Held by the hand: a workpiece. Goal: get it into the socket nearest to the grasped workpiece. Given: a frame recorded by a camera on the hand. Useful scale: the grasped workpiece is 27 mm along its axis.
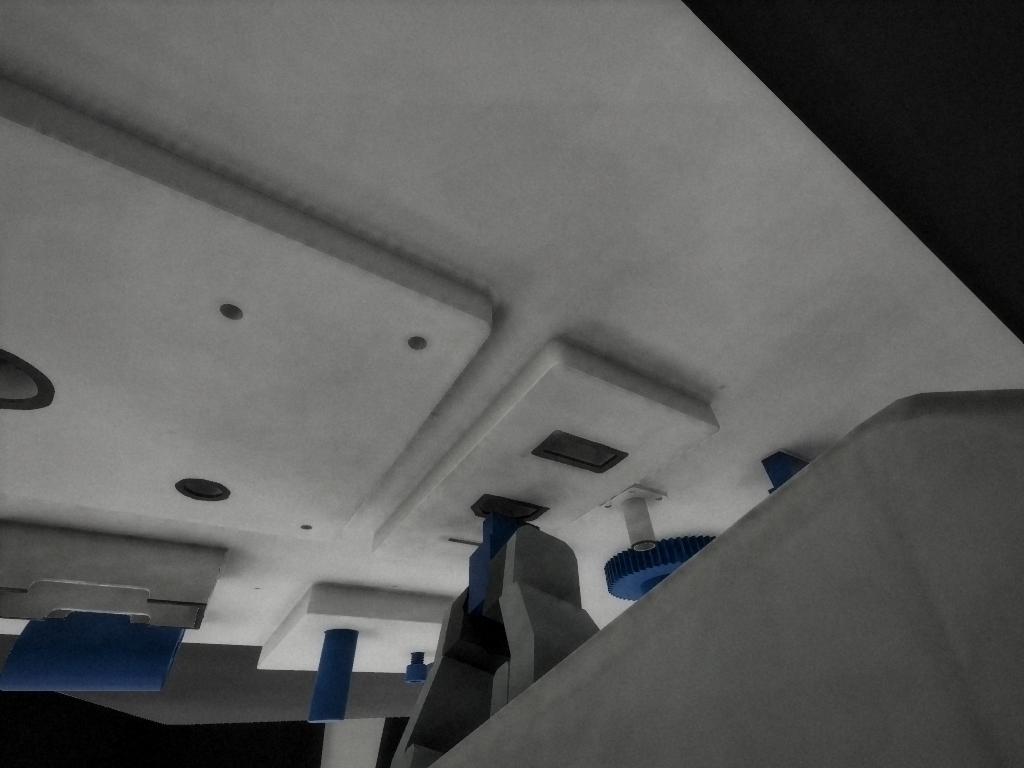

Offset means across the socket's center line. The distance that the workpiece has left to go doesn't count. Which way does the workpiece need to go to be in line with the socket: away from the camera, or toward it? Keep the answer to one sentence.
It needs to go toward the camera.

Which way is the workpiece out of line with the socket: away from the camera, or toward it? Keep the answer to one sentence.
It is out of line away from the camera.

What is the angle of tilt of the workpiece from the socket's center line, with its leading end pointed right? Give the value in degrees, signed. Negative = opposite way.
-1

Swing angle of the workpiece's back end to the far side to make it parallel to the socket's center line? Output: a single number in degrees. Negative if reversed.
+15

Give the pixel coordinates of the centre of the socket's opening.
[507, 510]

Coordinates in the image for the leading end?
[509, 526]

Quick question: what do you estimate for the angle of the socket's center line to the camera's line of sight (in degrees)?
65

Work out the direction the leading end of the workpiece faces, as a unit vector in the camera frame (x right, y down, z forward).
[-0.06, -0.55, 0.83]

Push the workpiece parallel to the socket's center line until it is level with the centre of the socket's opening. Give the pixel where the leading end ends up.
[509, 514]
